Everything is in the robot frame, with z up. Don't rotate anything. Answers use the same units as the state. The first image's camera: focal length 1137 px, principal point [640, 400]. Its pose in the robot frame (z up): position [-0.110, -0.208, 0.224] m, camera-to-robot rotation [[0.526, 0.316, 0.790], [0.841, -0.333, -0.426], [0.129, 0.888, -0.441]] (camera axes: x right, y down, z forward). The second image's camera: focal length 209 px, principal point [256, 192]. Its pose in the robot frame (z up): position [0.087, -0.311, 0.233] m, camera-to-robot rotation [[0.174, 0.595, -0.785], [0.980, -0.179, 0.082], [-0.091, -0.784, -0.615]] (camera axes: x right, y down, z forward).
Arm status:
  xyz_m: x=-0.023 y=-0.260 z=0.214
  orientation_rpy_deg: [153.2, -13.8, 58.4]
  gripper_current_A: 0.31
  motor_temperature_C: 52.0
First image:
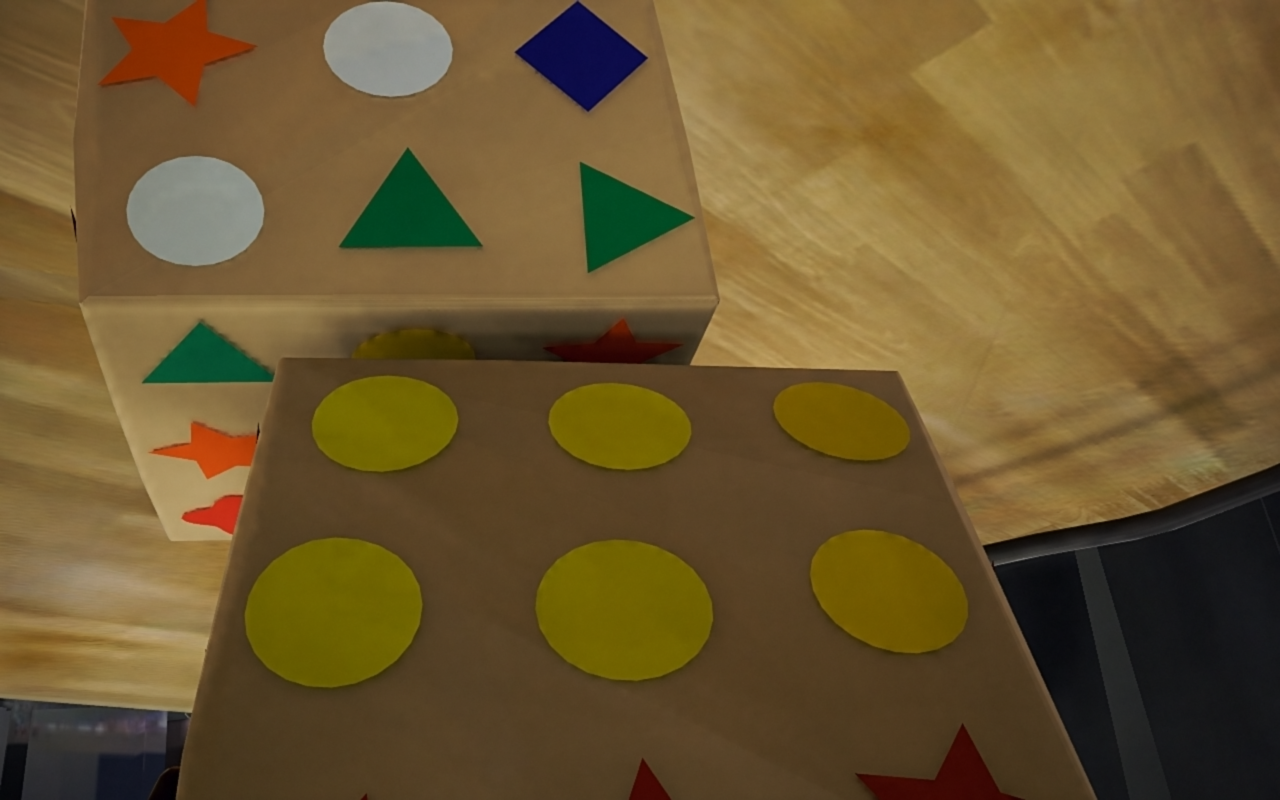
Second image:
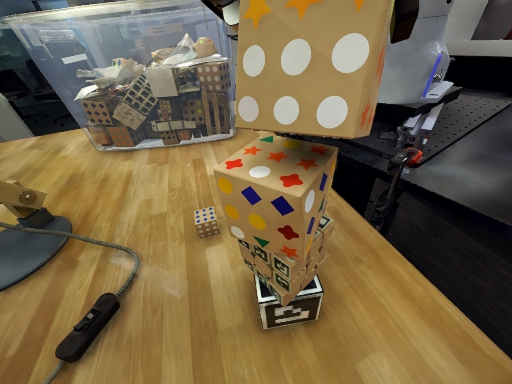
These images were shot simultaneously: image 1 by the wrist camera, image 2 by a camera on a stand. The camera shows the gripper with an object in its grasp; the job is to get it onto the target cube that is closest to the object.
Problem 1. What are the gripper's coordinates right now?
x=-0.023 y=-0.260 z=0.214
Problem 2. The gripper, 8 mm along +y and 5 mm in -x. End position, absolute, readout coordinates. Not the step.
x=-0.028 y=-0.252 z=0.214
